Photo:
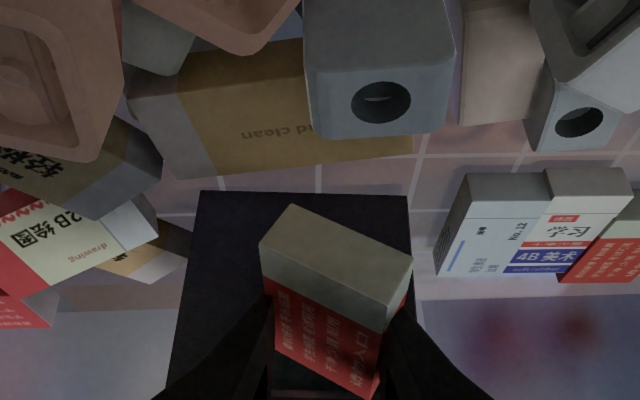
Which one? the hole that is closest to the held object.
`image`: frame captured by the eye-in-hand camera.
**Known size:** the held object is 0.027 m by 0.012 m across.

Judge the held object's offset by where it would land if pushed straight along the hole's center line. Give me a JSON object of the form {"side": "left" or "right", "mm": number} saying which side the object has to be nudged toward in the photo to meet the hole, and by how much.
{"side": "left", "mm": 1}
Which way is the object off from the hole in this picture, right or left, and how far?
Right, 1 mm
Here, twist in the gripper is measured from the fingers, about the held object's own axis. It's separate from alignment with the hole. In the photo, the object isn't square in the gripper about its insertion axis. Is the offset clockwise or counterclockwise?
Clockwise
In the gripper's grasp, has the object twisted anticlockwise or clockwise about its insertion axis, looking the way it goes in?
Clockwise
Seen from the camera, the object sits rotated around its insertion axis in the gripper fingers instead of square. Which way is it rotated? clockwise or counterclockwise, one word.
clockwise
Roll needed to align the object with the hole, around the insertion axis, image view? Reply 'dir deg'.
ccw 28.4
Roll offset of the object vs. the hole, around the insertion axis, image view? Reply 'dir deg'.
cw 28.4
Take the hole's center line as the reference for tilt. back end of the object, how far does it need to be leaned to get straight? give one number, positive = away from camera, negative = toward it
-7.0°
